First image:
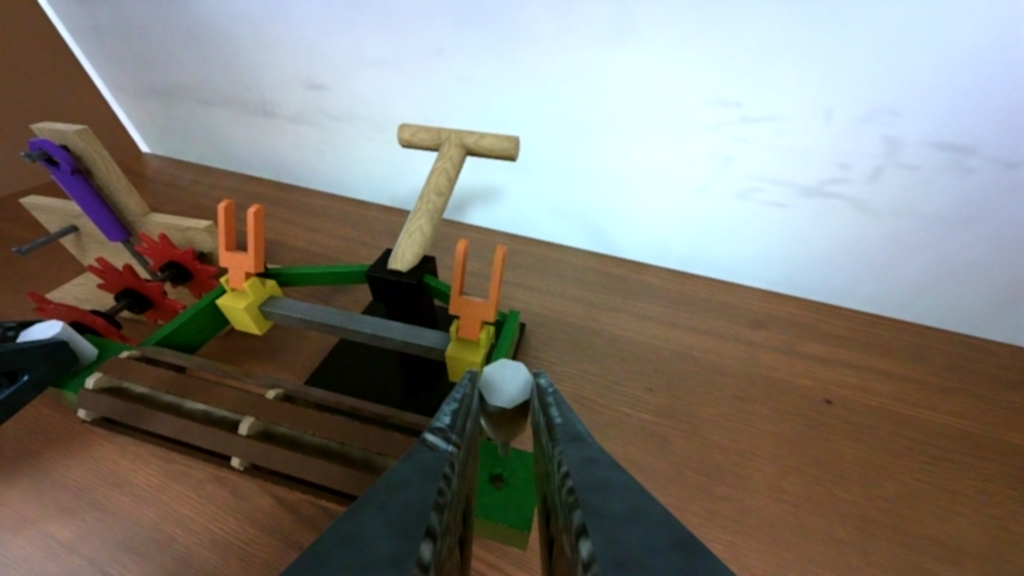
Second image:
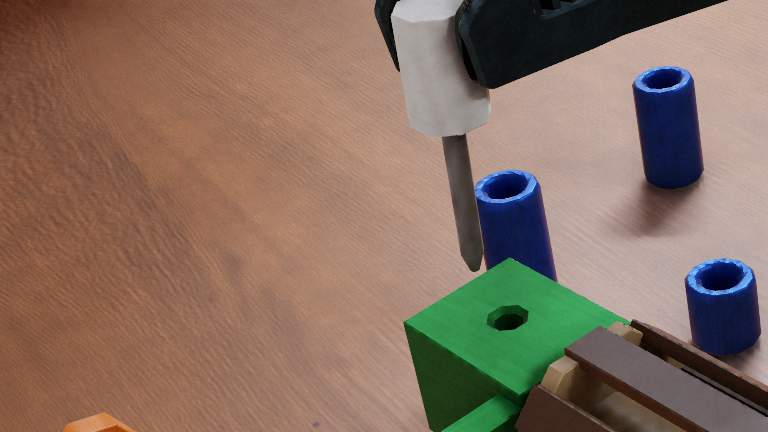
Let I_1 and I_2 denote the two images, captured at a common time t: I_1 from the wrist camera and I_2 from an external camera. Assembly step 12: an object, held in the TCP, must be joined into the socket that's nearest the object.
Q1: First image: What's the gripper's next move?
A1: Swing the object's top 3.3° farther from the camera, pivoting on its bottom. Move the object 2.1 mm left and 3.8 mm closer to the camera. Then slide it straight in.
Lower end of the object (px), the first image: (504, 455)
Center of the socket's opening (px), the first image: (498, 479)
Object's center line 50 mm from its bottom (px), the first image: (505, 389)
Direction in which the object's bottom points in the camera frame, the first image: [-0.02, 0.71, 0.70]
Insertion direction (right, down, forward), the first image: [-0.03, 0.75, 0.66]
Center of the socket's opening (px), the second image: (507, 317)
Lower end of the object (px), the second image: (475, 270)
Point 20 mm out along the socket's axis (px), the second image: (490, 232)
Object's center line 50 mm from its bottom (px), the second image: (436, 26)
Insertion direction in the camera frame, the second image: [0.20, 0.83, 0.51]
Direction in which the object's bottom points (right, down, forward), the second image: [0.16, 0.86, 0.48]
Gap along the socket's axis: 13.2 mm
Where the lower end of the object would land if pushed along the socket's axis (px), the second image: (487, 326)
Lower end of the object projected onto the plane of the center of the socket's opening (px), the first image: (503, 469)
